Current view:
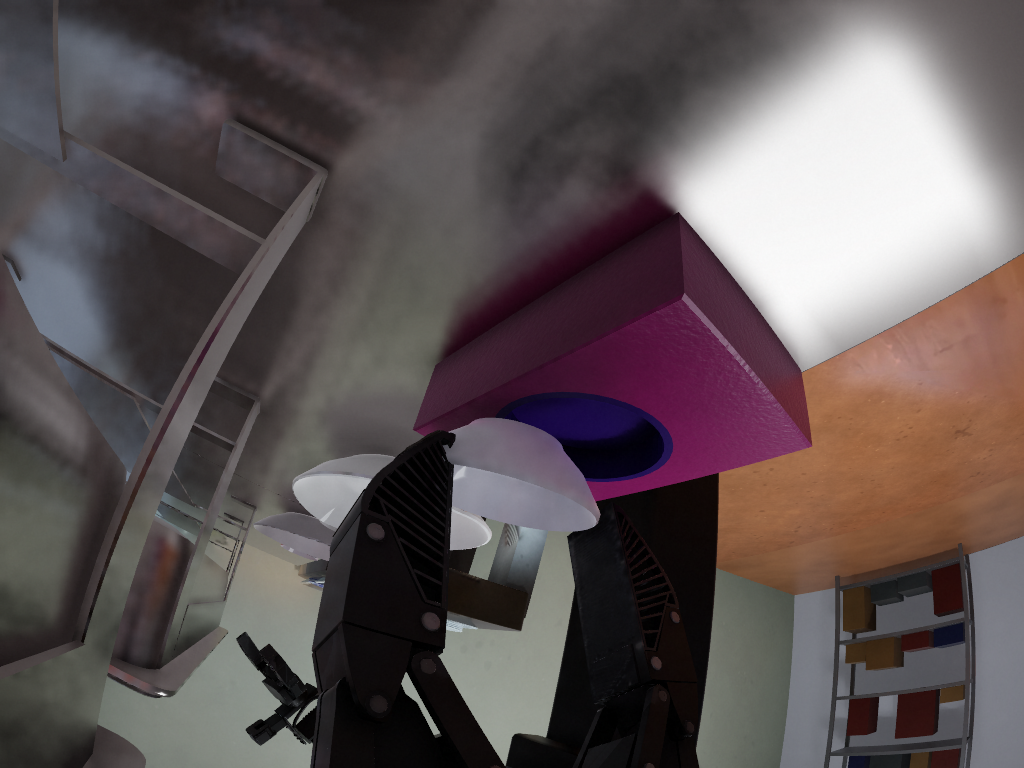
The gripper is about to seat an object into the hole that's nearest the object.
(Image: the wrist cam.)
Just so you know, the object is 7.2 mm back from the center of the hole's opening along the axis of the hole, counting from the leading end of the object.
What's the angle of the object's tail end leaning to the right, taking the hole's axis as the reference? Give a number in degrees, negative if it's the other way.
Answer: -3
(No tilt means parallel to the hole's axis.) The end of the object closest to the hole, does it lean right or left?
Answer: It leans right.
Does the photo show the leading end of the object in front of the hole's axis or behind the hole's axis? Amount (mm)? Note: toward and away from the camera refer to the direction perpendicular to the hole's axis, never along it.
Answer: in front, 7.2 mm
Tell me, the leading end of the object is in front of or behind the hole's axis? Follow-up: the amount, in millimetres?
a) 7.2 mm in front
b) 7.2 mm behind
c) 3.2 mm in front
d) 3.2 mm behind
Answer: a
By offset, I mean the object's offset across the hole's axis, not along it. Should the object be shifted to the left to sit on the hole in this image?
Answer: No
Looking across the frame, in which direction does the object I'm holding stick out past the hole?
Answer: To the left.
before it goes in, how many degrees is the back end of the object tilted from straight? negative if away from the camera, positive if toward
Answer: -6°
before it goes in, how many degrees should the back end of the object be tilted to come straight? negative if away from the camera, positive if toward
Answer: +6°
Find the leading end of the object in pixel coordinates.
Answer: (515,440)
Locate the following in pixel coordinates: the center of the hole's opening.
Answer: (581,443)
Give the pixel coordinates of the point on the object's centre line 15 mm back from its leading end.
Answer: (504,478)
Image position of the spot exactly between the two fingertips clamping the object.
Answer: (503,471)
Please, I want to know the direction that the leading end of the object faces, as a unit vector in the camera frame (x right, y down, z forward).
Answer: [0.25, -0.86, 0.45]
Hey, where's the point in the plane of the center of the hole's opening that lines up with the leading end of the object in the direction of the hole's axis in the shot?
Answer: (519,423)
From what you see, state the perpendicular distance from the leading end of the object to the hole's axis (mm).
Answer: 25.7 mm
